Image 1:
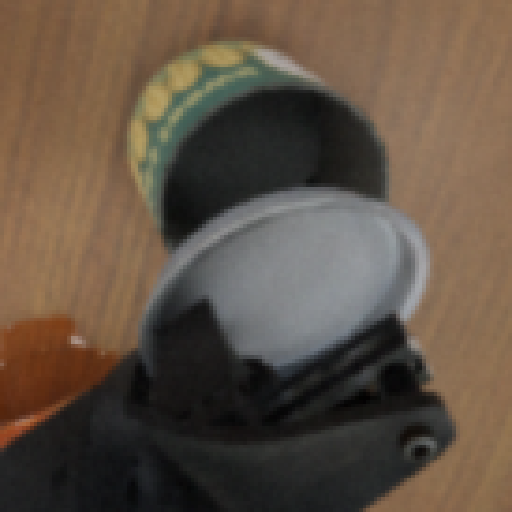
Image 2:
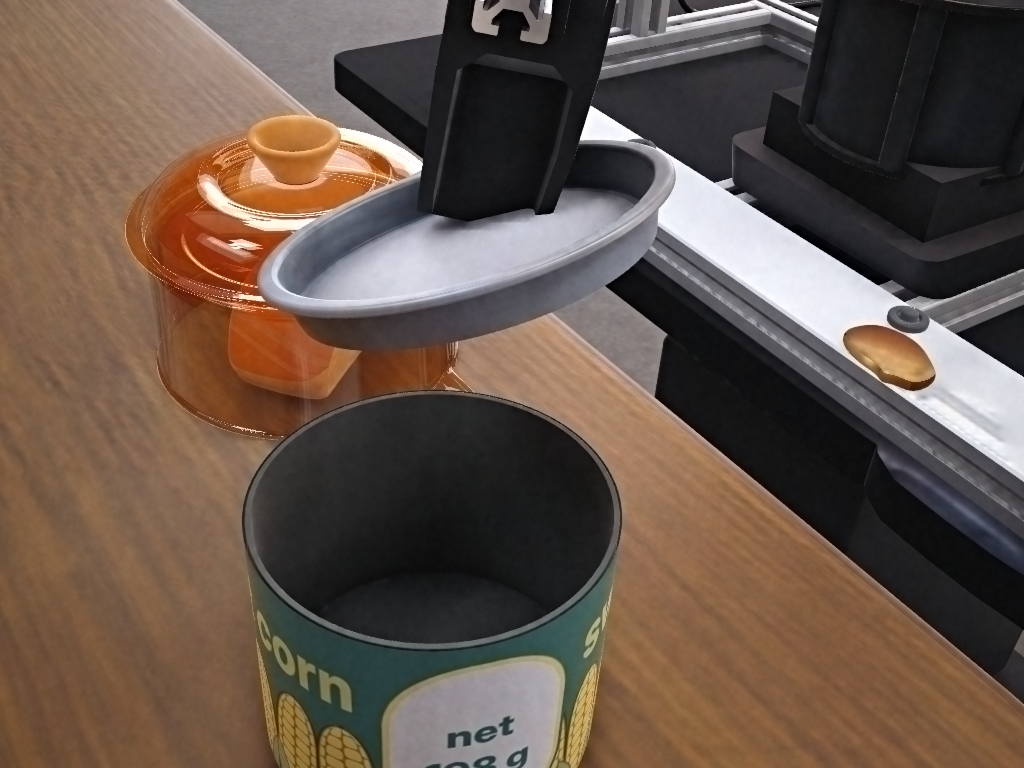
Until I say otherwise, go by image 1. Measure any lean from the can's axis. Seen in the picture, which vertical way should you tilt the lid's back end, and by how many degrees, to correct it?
Up, 20°
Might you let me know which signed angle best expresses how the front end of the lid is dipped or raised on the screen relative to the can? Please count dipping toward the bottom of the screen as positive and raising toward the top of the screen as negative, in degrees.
-20°
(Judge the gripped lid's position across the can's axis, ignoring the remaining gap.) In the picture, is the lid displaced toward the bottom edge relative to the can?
Yes
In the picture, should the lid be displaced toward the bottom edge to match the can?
No
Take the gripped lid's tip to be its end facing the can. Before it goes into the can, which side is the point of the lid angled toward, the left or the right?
It's angled toward the left.
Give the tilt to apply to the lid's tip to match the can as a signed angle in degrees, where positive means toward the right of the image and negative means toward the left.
+3°
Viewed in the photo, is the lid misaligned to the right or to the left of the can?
Left
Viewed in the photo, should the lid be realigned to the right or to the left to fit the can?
Right
